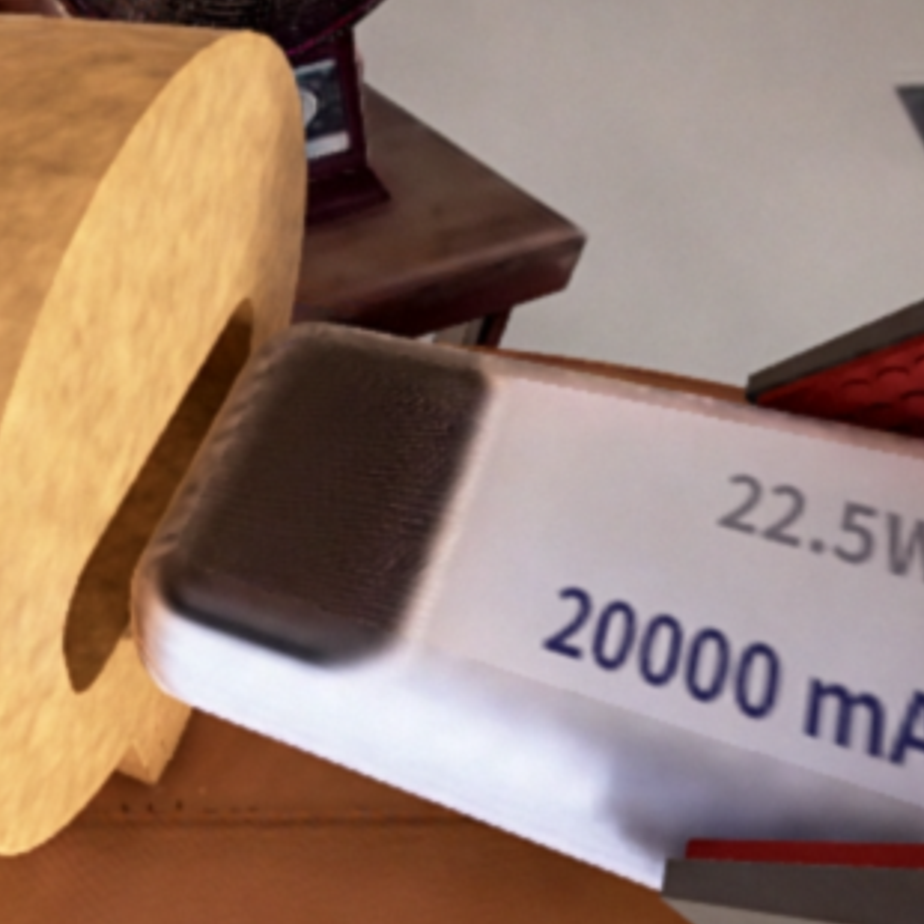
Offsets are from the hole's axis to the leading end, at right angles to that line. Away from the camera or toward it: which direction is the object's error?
Away from the camera.
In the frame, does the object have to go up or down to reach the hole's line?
It has to go down in the frame.
